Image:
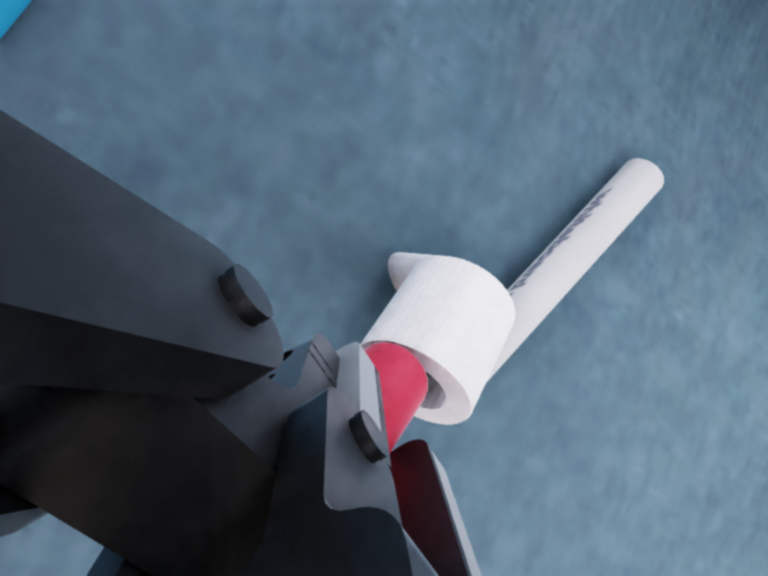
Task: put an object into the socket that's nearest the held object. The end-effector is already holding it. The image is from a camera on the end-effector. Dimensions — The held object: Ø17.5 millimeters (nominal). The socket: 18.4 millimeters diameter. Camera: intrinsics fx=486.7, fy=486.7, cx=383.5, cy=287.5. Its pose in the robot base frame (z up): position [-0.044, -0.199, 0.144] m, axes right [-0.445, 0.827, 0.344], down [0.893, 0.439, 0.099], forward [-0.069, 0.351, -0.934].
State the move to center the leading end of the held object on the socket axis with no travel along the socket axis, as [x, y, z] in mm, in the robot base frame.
[3.6, 6.3, -2.5]
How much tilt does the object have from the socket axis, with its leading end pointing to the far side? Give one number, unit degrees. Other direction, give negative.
+20
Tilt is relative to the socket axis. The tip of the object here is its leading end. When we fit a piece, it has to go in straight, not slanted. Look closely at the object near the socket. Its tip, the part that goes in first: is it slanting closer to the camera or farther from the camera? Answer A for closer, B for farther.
B
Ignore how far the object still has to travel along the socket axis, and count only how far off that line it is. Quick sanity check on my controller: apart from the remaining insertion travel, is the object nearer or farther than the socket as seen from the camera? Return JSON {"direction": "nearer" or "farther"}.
{"direction": "nearer"}
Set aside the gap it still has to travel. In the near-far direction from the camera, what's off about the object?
It's too near the camera.
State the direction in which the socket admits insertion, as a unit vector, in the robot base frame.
[-0.85, 0.31, -0.44]
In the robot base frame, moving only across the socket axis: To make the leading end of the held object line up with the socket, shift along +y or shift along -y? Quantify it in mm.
6.3 mm +y
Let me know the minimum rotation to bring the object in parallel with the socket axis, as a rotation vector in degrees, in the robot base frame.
[0, 16, 12]
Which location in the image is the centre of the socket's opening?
[411, 384]
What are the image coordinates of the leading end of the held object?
[394, 373]
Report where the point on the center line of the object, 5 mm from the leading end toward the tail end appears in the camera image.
[384, 385]
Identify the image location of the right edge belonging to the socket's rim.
[444, 405]
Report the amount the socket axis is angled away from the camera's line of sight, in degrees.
63
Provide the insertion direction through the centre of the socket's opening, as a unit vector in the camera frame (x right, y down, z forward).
[0.48, -0.66, 0.57]
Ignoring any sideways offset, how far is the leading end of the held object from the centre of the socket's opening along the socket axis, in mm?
3.0 mm
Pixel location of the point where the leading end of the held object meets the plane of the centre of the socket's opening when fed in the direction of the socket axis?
[400, 363]
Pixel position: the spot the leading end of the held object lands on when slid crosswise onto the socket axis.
[405, 394]
